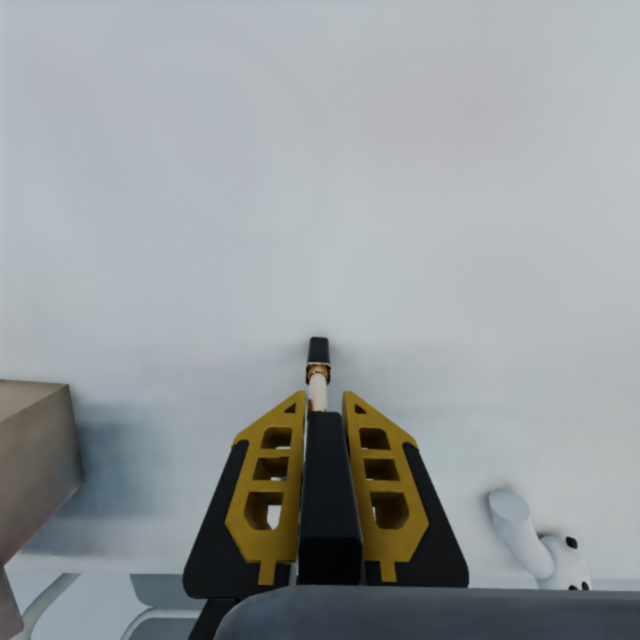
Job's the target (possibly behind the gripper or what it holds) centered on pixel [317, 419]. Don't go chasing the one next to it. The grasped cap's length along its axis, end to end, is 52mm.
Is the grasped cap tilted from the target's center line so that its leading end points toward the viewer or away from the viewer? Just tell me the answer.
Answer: away
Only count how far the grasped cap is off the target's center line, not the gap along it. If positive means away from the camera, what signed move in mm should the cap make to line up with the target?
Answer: -3 mm
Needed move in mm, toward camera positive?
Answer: 3 mm
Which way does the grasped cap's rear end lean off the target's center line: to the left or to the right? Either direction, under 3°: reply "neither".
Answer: neither
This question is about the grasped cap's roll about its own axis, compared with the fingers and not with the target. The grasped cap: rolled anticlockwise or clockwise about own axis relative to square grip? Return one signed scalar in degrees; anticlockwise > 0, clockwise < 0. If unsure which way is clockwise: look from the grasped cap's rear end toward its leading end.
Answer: 1
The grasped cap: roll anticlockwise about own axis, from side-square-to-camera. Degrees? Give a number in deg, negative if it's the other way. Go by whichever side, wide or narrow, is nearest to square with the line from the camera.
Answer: -4
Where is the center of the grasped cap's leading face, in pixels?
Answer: x=324, y=427
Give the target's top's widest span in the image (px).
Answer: 21 px
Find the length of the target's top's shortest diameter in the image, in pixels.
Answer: 18 px
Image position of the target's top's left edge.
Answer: x=306, y=419
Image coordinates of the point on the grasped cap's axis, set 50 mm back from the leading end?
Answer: x=329, y=554
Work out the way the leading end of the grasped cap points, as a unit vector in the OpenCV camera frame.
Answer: [-0.01, -0.15, 0.99]
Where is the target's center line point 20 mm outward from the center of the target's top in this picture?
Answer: x=316, y=457
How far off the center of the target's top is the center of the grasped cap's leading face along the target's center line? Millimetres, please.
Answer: 1 mm
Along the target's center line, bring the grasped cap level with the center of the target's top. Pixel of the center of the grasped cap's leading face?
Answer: x=324, y=425
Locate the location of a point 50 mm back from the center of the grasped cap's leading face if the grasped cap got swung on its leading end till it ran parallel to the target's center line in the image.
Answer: x=327, y=575
